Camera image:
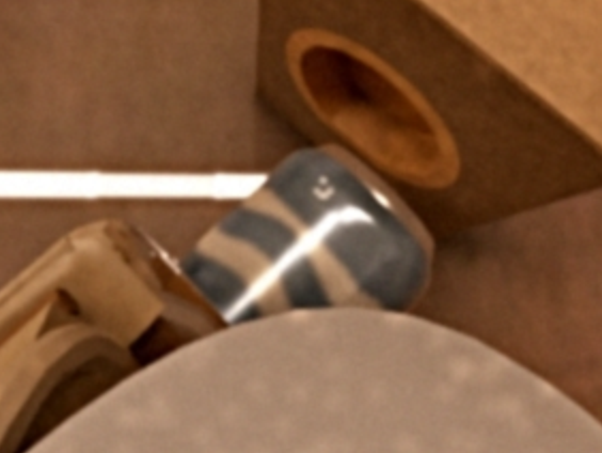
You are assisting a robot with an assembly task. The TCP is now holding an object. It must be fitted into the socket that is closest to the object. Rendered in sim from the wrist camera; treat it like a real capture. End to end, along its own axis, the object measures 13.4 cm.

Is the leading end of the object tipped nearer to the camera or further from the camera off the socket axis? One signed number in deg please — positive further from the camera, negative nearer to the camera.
-9

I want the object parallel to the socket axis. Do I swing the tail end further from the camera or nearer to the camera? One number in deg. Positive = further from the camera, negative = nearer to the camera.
-9

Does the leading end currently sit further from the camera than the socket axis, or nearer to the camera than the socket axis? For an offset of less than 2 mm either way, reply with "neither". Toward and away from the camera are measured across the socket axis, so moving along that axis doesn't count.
neither

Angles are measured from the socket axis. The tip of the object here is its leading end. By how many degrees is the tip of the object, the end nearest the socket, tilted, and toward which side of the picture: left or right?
4° to the right
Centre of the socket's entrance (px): (366, 114)
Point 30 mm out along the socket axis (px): (301, 187)
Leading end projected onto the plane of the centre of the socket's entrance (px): (412, 154)
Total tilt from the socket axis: 10°
